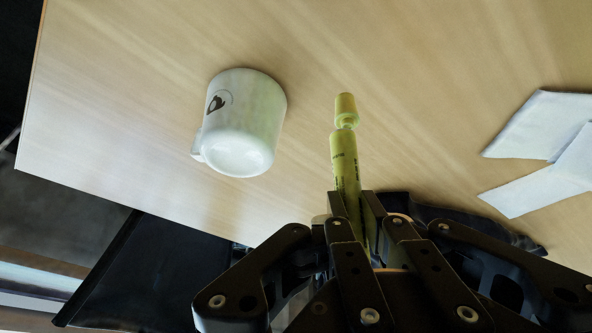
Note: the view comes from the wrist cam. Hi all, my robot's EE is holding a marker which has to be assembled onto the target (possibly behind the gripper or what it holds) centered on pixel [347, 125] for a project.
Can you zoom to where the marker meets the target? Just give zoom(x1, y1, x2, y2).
zoom(290, 90, 390, 190)
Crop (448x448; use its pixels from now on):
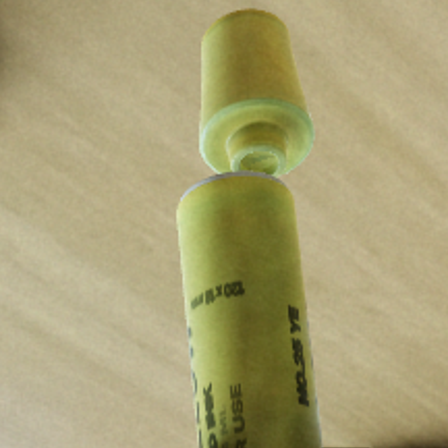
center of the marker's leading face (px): (234,200)
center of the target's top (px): (258,157)
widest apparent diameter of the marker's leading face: 117 px
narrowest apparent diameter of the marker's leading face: 61 px
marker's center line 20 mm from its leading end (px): (246,313)
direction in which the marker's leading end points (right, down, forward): [-0.01, -0.90, 0.44]
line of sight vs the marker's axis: 58.2 degrees
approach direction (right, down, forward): [0.03, -0.80, 0.60]
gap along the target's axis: 9.1 mm
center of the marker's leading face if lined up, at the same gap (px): (263,198)
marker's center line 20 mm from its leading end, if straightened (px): (244,299)
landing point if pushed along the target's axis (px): (230,159)

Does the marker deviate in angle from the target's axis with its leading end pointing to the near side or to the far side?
near side

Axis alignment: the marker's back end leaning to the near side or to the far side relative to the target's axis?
far side

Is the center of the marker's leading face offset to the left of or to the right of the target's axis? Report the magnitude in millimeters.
4.5 mm left

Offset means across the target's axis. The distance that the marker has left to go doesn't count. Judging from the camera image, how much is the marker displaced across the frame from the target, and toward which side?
4.5 mm toward the left
